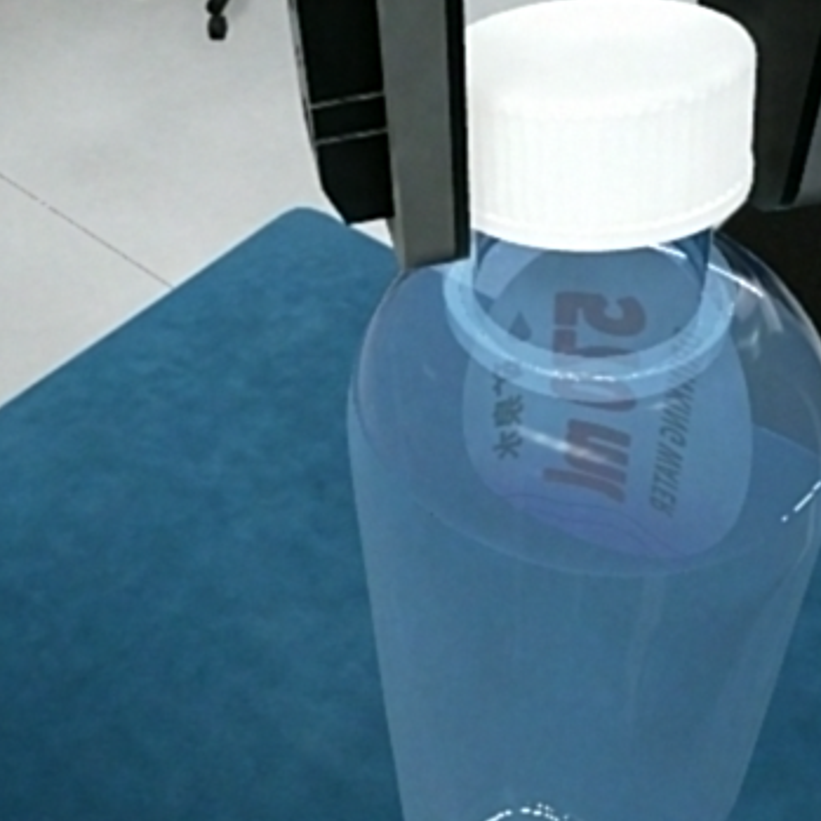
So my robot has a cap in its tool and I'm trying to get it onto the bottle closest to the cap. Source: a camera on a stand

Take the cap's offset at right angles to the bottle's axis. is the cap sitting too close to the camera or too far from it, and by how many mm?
too far from the camera, 2.0 mm
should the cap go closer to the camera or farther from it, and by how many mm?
closer to the camera, 2.0 mm
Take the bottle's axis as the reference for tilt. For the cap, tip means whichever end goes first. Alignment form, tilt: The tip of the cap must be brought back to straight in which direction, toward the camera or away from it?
The tip must be brought back 8° away from the camera.
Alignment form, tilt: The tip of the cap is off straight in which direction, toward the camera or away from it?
The tip is off straight by 8° toward the camera.
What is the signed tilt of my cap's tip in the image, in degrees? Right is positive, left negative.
4°
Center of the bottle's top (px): (583, 274)
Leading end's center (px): (586, 173)
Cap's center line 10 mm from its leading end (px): (585, 88)
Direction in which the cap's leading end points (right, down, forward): [0.17, 0.87, 0.46]
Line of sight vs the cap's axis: 62°
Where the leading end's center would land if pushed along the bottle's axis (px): (580, 263)
